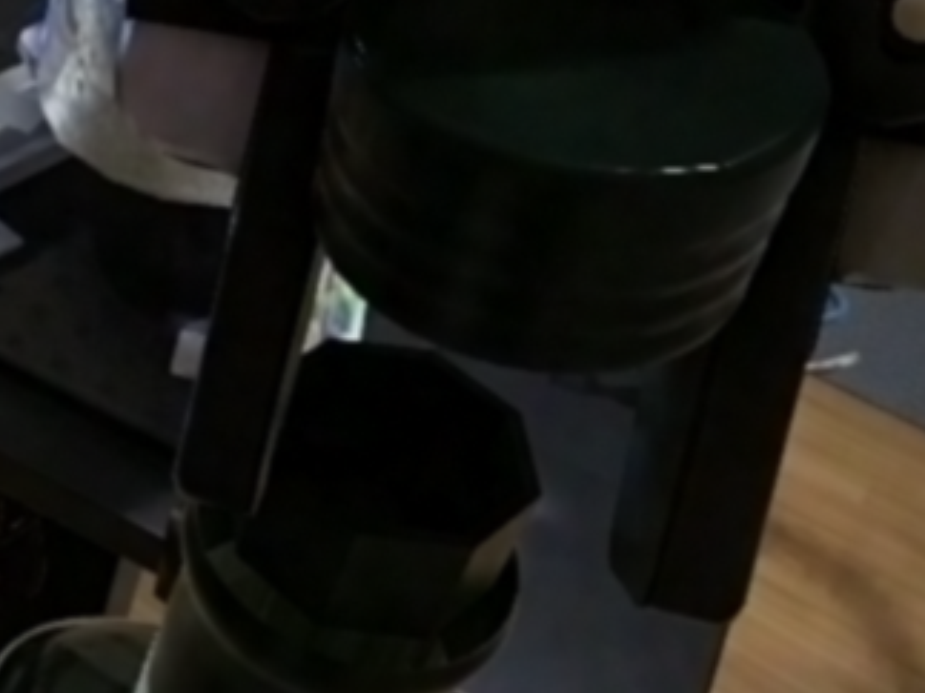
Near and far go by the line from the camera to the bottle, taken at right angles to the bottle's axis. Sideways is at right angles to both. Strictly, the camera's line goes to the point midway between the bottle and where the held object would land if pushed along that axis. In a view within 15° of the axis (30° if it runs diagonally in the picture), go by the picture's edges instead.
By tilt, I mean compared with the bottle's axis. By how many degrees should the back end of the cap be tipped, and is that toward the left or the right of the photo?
5°, toward the right.

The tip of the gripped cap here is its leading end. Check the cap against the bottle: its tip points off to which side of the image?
Right

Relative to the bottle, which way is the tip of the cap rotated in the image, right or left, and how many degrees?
Right, 5 degrees

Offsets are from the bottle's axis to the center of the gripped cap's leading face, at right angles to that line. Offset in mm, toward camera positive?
3.7 mm

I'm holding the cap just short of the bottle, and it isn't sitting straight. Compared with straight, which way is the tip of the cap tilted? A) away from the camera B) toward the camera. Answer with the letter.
A

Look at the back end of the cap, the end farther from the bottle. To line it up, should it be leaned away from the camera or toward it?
Away

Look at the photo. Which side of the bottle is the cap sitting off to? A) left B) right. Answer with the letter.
B

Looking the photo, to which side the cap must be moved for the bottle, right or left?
Left
